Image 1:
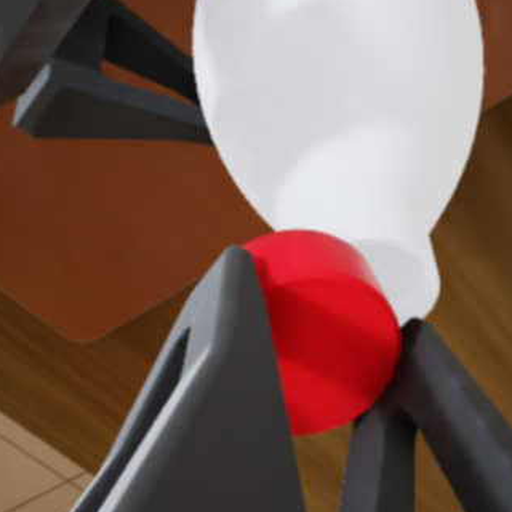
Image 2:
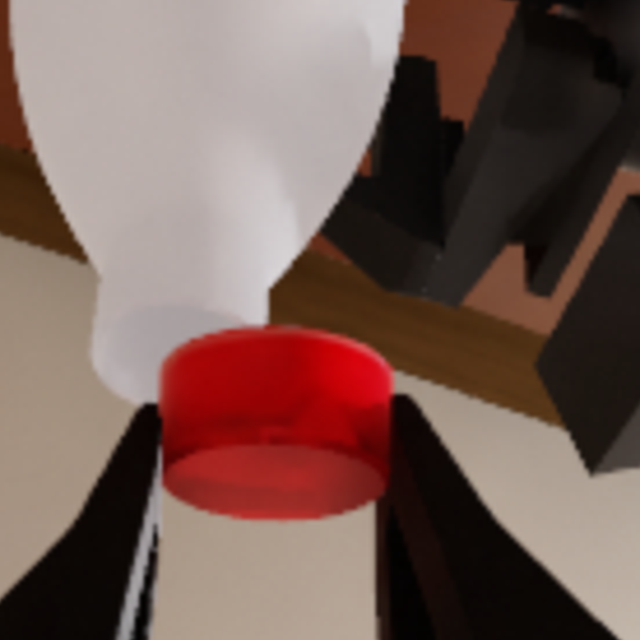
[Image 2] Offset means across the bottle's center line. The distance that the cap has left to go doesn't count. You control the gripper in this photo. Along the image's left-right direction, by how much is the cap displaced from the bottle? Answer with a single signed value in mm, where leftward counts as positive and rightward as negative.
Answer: -14 mm
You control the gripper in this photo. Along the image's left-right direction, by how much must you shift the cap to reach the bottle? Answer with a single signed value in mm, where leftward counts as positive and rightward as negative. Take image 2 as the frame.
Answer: +14 mm
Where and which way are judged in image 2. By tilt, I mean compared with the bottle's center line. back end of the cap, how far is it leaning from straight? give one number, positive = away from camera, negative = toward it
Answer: +15°
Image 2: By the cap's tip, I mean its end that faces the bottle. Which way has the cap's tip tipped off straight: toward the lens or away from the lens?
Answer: Toward the lens, by 15°.
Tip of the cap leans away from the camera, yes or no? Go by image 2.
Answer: No
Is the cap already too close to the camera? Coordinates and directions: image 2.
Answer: Yes
